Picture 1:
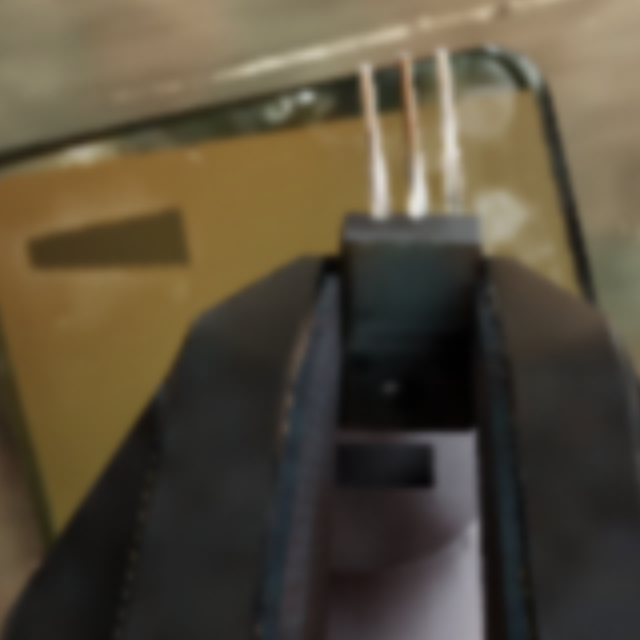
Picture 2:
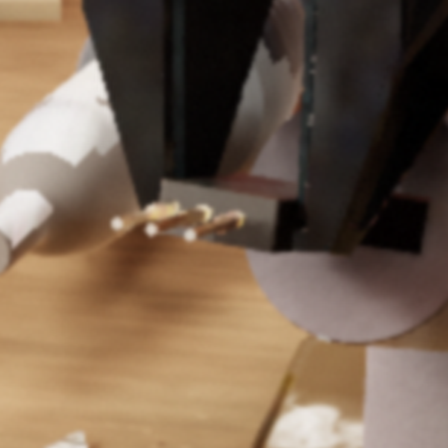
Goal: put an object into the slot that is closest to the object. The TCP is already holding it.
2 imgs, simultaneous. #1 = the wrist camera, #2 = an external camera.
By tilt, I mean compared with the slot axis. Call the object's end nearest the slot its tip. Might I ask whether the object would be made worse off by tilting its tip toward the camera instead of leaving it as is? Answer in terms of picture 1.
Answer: Yes
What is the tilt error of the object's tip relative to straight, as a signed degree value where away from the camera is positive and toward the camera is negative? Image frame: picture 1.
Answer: -6.5°
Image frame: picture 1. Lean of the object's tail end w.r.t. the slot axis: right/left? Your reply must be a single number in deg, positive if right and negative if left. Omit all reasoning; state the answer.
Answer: -0.5
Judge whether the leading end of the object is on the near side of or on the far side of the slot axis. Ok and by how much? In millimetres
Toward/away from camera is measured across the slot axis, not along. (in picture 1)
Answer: Far side, 0.2 mm
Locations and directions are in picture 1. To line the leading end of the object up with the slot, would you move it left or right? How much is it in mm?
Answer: Left, 3.6 mm
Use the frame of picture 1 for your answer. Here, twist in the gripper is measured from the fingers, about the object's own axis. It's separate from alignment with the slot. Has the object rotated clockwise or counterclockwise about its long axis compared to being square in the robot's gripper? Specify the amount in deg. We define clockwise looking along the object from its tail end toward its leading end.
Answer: Clockwise, 0.8°
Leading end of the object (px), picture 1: [401, 415]
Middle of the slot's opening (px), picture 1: [356, 464]
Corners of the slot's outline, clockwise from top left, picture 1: [281, 441], [433, 444], [434, 488], [277, 486]
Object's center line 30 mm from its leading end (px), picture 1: [403, 73]
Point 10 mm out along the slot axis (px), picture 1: [357, 368]
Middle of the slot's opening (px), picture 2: [358, 216]
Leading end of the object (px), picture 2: [300, 208]
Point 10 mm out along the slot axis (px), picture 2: [318, 207]
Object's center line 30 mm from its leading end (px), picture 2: [158, 224]
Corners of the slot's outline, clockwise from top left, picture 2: [298, 178], [430, 197], [420, 254], [288, 234]
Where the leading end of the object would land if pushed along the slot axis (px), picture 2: [321, 213]
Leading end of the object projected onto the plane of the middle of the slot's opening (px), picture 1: [400, 463]
